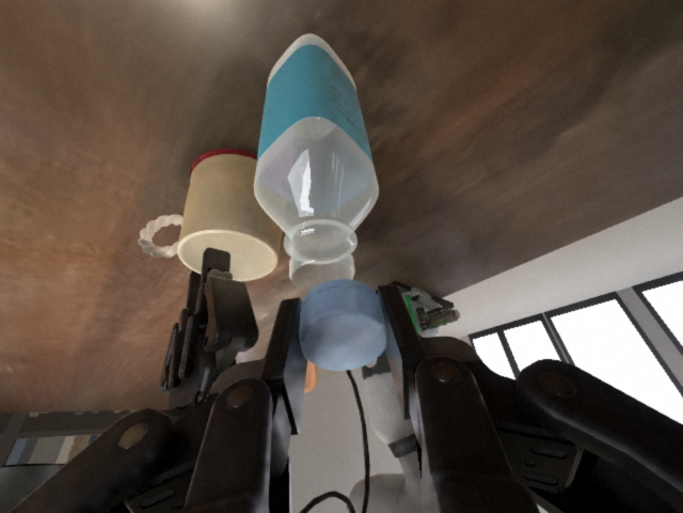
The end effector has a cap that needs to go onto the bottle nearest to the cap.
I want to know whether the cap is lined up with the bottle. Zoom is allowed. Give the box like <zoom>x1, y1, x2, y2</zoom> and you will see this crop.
<zoom>250, 240, 400, 390</zoom>
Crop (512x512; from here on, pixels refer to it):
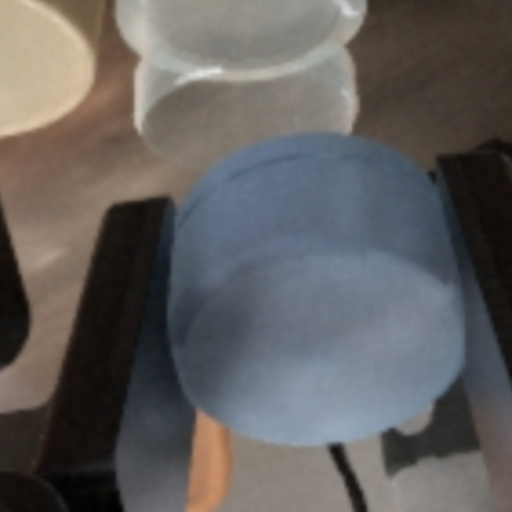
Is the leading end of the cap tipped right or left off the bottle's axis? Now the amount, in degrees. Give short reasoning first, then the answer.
Leading end at (310, 240)
10 mm back along its center line: (317, 310)
If it were straight, that would be at (318, 330)
The difference has a component of 1.0 px left
At about 9.62 px/mm, that's 1.0 / 9.62 = 0.1 mm
Its rear end leans asin(0.1 / 10) = 1° that way, so its leading end points right
Final answer: 1° right
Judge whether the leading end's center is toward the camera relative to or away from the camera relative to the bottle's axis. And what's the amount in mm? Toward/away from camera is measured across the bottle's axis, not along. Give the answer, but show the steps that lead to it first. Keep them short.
Leading end at (310, 240), bottle at (248, 124)
Gap along the axis ≈ 15.2 mm
Pushed straight on, it lands at (300, 120)
Its miss has a component of 0.1 px away from the camera
Scale that way ≈ 4.07 px/mm
Offset = 0.1 / 4.07 = 0.0 mm
Final answer: 0.0 mm
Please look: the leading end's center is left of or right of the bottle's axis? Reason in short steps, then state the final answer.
Leading end at (310, 240), bottle at (248, 124)
Gap along the axis ≈ 15.2 mm
Pushed straight on, it lands at (300, 120)
Its miss has a component of 52.3 px right
Scale that way ≈ 8.34 px/mm
Offset = 52.3 / 8.34 = 6.3 mm
Final answer: right
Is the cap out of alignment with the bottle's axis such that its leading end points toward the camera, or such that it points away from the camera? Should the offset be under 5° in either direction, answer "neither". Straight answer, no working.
away
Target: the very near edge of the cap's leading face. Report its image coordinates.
(306, 129)
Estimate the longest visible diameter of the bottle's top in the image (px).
223
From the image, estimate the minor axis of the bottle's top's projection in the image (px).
109
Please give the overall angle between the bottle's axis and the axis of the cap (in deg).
24
